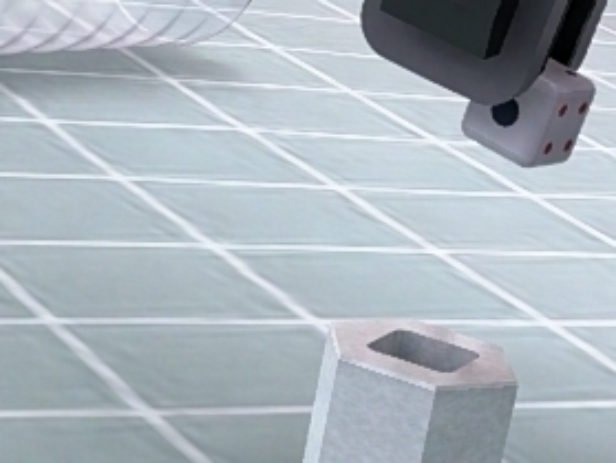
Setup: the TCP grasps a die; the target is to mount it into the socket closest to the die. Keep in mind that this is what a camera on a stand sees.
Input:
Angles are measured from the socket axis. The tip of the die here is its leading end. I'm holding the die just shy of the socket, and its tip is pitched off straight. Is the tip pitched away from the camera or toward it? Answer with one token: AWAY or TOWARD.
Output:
AWAY
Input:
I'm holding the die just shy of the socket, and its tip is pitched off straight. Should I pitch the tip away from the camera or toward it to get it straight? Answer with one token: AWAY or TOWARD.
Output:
TOWARD
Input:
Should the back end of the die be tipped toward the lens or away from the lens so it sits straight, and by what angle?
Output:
Away from the lens, 3°
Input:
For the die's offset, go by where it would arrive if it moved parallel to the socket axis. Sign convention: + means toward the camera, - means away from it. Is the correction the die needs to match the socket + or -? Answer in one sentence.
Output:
The correction is -.
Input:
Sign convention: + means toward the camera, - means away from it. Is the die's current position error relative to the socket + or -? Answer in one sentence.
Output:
The error is +.
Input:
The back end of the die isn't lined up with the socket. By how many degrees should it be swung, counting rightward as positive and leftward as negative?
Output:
-9°
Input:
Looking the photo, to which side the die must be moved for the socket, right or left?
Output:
Left
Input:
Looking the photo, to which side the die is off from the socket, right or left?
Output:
Right
